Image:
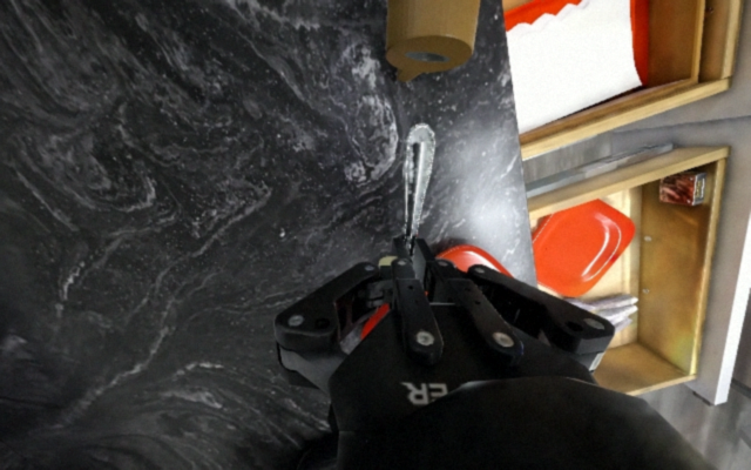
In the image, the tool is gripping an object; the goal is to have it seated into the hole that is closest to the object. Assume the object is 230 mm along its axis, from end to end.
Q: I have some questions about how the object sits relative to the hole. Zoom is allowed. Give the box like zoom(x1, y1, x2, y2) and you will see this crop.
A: zoom(300, 0, 590, 290)
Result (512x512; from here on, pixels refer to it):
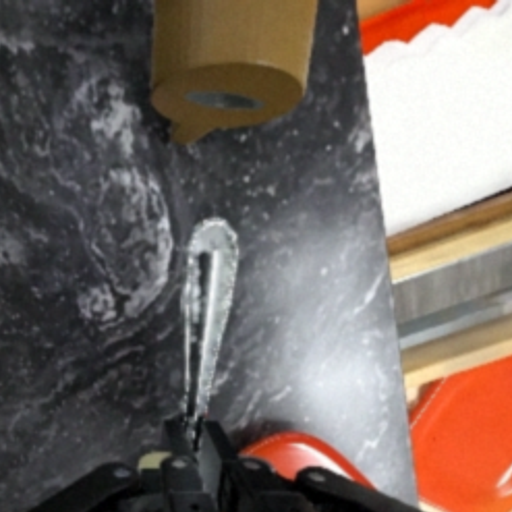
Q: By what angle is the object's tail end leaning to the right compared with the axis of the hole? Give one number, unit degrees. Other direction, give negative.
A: -1
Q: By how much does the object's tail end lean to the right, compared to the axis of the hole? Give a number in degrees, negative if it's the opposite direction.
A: -1
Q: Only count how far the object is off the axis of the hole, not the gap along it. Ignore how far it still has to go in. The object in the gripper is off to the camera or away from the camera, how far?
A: Away from the camera, 2.5 mm.
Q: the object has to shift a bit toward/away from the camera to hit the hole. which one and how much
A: toward, 2.5 mm
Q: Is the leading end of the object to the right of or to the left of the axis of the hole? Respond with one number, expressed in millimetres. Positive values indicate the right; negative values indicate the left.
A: 0.4
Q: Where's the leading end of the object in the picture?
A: (215, 216)
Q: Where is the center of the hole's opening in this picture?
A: (224, 101)
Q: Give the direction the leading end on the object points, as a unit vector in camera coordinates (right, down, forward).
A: [0.04, -0.93, -0.36]
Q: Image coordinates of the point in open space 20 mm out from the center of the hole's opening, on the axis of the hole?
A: (218, 173)
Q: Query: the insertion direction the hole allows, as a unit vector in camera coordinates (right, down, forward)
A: [0.04, -0.95, -0.30]
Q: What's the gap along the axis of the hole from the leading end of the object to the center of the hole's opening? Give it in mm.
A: 32.5 mm
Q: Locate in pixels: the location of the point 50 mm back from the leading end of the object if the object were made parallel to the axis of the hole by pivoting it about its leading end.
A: (202, 361)
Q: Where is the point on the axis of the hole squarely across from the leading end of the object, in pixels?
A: (214, 215)
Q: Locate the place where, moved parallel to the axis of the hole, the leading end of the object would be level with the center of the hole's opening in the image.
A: (225, 104)
